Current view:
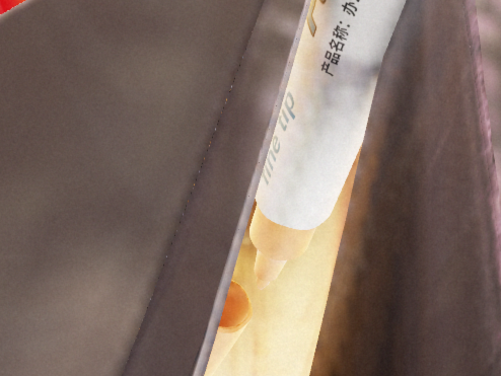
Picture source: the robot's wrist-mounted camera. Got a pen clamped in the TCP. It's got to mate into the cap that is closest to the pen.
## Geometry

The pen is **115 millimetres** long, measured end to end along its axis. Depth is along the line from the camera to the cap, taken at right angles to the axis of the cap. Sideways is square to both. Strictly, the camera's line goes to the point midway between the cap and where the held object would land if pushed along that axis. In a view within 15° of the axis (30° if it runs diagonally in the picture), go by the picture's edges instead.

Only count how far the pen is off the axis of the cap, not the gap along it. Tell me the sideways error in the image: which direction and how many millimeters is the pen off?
Right, 5 mm
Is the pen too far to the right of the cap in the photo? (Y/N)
Y
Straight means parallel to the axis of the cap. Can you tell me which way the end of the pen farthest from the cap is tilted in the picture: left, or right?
Left
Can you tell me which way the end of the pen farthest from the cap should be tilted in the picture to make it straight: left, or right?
Right
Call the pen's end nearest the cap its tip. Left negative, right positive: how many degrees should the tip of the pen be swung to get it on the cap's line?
-7.8°
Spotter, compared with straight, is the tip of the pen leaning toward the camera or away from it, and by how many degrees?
Away from the camera, 6.4°
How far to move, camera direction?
4 mm toward the camera.
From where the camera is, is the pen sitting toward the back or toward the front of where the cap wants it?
back
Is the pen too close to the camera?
No.
